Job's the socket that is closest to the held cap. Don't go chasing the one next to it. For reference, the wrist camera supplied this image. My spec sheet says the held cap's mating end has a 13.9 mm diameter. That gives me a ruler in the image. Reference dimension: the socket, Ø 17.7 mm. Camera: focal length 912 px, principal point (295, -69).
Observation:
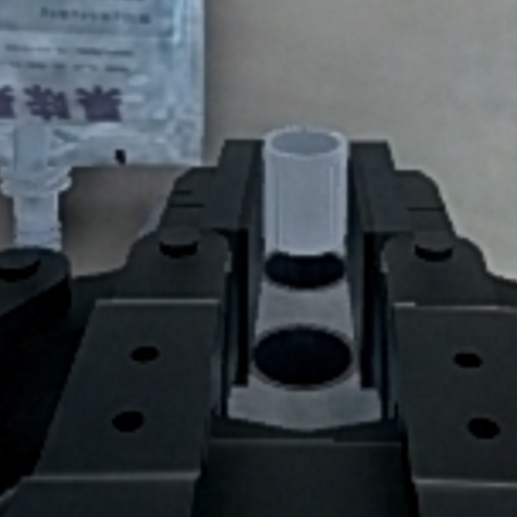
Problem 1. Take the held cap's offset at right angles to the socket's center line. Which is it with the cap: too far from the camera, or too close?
Too close to the camera, 3.7 mm.
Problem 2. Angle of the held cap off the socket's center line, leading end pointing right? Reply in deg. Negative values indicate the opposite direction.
0
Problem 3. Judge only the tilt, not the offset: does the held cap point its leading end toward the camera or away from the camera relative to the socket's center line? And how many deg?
0°
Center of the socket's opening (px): (302, 355)
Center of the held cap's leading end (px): (303, 239)
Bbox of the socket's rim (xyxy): [251, 327, 353, 386]
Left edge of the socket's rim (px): (251, 354)
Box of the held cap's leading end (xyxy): [262, 221, 345, 259]
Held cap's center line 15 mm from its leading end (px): (304, 154)
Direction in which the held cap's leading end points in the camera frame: [-0.01, 0.99, 0.12]
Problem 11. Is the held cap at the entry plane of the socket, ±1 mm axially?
No
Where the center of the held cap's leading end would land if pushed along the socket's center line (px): (302, 367)
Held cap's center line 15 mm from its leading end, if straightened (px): (304, 153)
